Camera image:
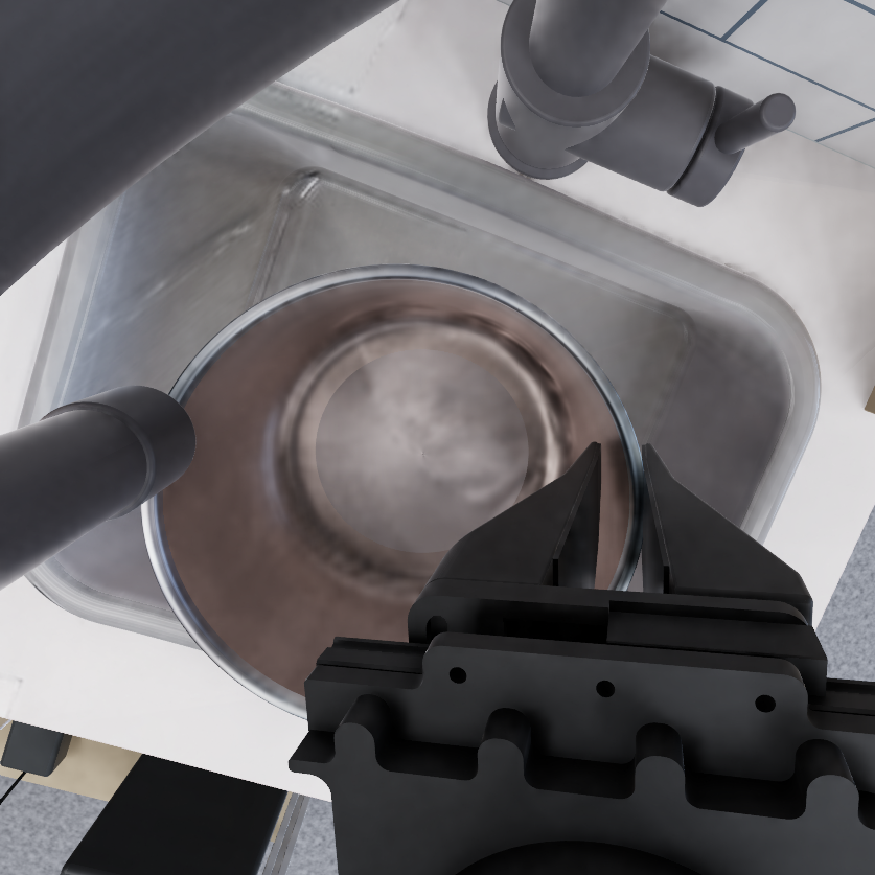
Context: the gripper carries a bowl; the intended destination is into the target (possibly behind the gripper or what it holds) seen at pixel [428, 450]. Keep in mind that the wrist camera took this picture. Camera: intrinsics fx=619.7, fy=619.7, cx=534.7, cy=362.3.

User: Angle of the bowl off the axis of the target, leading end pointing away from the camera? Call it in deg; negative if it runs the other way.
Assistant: -1
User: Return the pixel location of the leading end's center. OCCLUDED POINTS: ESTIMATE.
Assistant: (424, 452)
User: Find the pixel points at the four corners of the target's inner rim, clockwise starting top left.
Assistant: (154, 65), (828, 335), (643, 753), (7, 570)
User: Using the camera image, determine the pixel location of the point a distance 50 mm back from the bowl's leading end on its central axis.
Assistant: (401, 515)
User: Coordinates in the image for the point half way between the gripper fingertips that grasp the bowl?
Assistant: (623, 464)
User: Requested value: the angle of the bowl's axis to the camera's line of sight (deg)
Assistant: 18°
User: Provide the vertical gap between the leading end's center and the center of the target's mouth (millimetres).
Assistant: 3 mm
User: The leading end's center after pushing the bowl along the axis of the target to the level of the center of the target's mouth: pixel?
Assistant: (425, 449)
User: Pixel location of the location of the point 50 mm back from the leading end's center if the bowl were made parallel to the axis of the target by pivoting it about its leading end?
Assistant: (404, 514)
